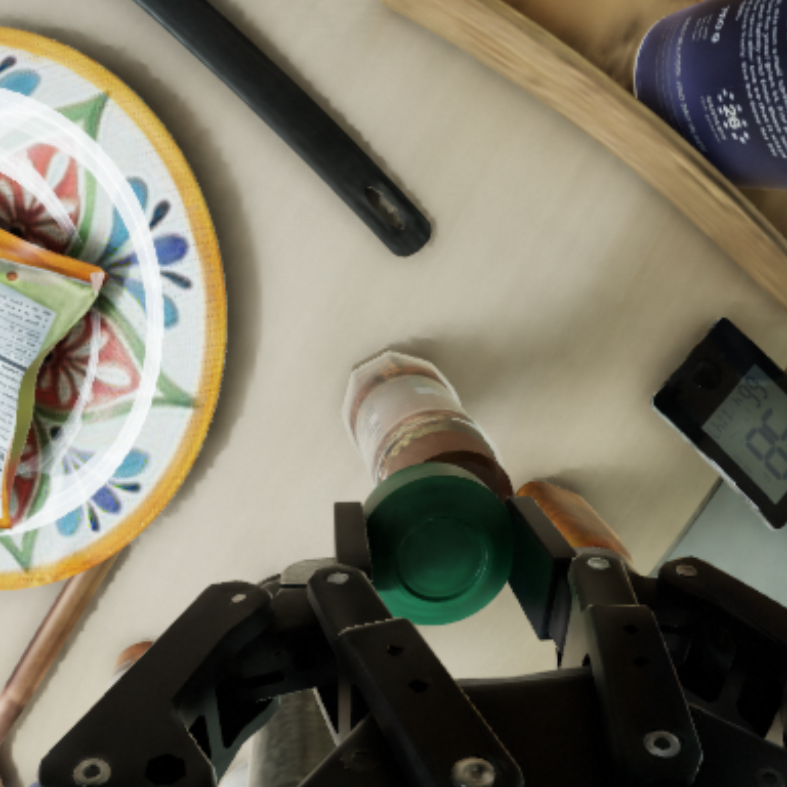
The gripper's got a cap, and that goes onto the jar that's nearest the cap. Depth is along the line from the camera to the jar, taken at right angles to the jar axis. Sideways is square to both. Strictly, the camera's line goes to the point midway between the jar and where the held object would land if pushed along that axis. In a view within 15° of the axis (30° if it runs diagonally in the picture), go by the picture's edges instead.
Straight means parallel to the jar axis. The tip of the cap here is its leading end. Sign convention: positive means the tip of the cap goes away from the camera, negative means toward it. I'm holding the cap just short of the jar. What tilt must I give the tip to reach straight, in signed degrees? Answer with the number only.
-8
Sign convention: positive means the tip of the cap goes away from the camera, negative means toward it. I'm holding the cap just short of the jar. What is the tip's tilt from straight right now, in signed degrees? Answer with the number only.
8
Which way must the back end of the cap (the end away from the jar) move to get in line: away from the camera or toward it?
Away from the camera
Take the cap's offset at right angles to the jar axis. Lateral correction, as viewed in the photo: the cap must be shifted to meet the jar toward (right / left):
Right
